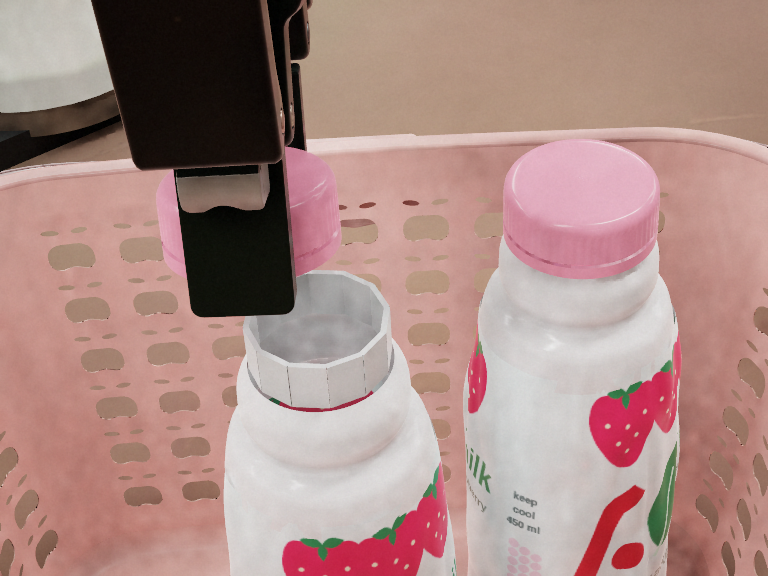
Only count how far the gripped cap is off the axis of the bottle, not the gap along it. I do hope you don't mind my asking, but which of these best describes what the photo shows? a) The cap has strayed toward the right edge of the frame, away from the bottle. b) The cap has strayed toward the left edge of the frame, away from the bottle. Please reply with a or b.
b
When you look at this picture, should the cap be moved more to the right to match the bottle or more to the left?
right
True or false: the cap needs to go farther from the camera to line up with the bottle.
False
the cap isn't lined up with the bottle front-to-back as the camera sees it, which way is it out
back, away from the camera
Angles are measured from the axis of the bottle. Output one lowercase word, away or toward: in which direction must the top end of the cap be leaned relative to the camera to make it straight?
toward
